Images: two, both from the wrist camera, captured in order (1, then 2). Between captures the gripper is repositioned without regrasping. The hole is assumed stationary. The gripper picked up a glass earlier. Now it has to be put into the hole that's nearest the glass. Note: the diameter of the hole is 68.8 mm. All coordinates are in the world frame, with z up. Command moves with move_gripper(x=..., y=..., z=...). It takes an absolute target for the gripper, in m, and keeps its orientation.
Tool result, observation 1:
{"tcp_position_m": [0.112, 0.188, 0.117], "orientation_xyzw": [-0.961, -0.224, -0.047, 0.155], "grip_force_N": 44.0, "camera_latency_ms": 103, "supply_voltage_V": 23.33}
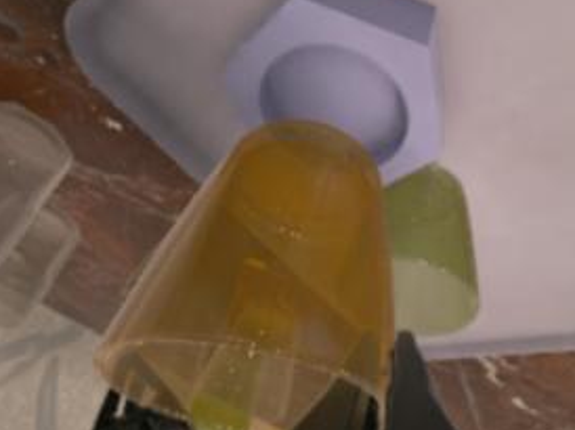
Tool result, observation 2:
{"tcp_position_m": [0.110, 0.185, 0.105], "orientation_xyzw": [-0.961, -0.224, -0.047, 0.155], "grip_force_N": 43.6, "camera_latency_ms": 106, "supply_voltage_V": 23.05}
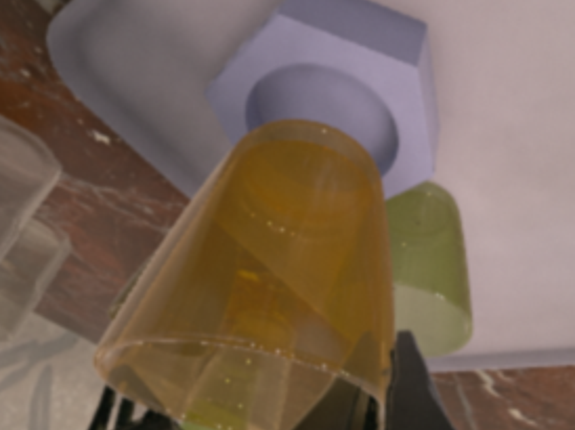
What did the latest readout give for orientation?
[-0.961, -0.224, -0.047, 0.155]
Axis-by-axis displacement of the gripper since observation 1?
[-0.002, -0.003, -0.012]
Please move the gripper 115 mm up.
move_gripper(x=0.110, y=0.185, z=0.220)
